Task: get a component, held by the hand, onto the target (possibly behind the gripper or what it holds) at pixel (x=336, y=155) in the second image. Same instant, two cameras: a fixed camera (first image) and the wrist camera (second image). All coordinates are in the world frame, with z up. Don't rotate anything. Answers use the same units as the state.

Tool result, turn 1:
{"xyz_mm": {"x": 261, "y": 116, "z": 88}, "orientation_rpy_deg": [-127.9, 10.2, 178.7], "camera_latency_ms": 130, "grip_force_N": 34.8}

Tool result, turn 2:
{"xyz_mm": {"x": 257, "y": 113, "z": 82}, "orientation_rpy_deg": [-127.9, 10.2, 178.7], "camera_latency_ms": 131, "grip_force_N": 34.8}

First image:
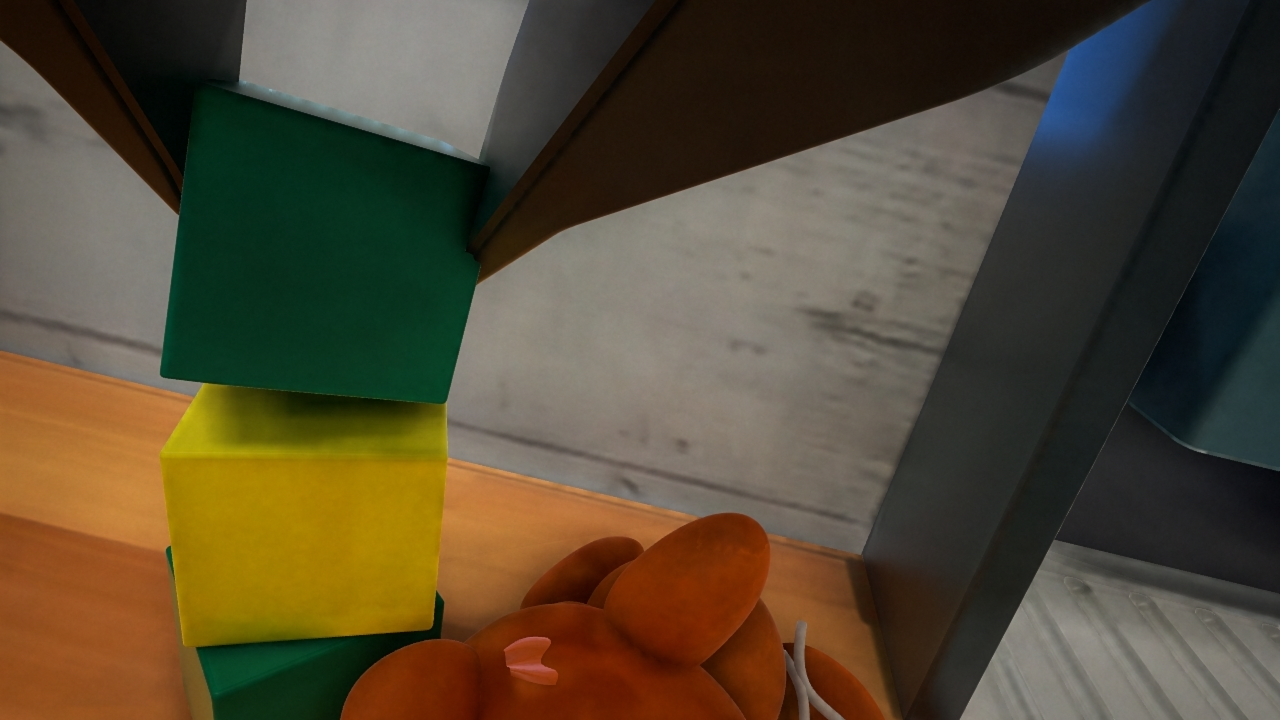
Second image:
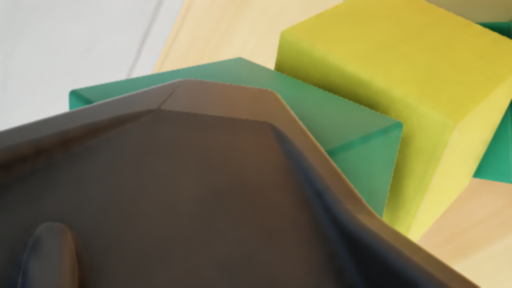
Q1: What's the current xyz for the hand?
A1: {"x": 257, "y": 113, "z": 82}

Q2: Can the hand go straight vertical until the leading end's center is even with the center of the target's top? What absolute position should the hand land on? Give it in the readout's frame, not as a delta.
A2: {"x": 257, "y": 113, "z": 77}

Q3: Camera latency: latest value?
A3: 131 ms

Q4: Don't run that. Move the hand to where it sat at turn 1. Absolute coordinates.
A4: {"x": 261, "y": 116, "z": 88}
